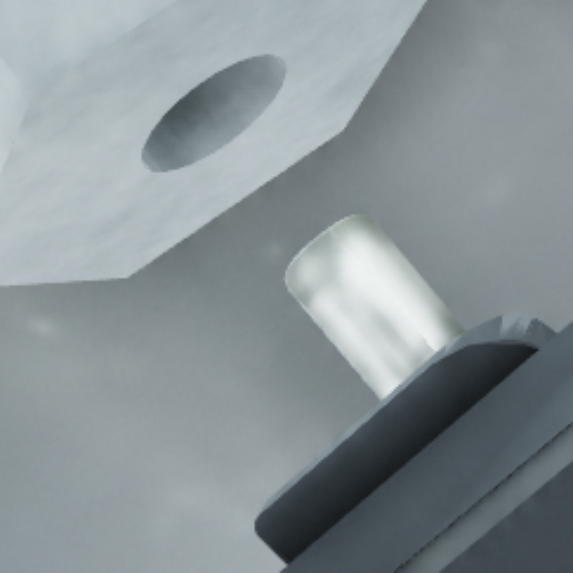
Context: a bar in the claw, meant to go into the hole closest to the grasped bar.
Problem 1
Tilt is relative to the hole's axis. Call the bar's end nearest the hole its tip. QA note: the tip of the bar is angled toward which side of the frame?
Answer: Left

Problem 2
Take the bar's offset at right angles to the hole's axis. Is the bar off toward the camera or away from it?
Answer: away

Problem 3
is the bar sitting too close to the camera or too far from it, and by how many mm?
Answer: too far from the camera, 5.2 mm

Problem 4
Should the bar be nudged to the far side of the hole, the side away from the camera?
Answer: No

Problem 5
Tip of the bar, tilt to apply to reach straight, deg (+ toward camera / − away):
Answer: -4°

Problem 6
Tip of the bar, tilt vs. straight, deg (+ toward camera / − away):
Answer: 4°

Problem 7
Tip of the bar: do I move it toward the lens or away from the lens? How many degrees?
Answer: Away from the lens, 4°
